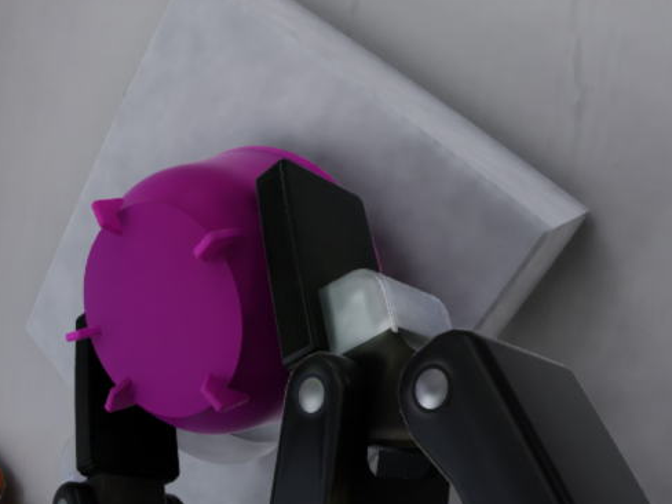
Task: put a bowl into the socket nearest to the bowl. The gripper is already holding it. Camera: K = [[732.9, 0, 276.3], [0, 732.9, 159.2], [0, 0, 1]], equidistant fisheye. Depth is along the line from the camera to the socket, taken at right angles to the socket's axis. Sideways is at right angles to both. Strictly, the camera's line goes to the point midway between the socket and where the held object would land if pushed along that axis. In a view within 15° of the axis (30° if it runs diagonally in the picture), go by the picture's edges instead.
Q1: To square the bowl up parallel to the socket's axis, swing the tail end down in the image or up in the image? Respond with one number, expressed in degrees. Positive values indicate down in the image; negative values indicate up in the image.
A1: 1
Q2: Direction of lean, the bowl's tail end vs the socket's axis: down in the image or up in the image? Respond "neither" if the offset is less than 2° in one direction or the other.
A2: neither
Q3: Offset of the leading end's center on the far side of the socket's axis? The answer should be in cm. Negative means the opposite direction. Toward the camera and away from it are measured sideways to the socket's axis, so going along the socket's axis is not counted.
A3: -2.79
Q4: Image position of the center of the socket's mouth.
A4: [199, 341]
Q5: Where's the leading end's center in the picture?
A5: [258, 286]
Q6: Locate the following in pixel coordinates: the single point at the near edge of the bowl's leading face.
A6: [377, 246]
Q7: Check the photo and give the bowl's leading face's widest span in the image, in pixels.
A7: 279 px
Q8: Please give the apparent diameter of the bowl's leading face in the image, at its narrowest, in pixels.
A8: 224 px
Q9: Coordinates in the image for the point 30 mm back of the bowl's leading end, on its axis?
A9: [160, 310]
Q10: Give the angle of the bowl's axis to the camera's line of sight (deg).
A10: 37°
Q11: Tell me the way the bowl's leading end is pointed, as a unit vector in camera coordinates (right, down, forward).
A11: [0.57, -0.01, 0.82]
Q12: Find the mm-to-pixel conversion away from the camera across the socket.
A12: 3.0
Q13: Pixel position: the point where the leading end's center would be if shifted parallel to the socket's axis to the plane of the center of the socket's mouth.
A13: [277, 281]
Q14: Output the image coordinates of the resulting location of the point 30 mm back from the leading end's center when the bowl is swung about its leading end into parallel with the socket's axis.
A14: [161, 312]
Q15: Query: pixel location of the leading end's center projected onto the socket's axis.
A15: [178, 347]
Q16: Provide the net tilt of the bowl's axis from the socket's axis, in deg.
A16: 1°
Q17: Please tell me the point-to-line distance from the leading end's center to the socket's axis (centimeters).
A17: 2.90 cm
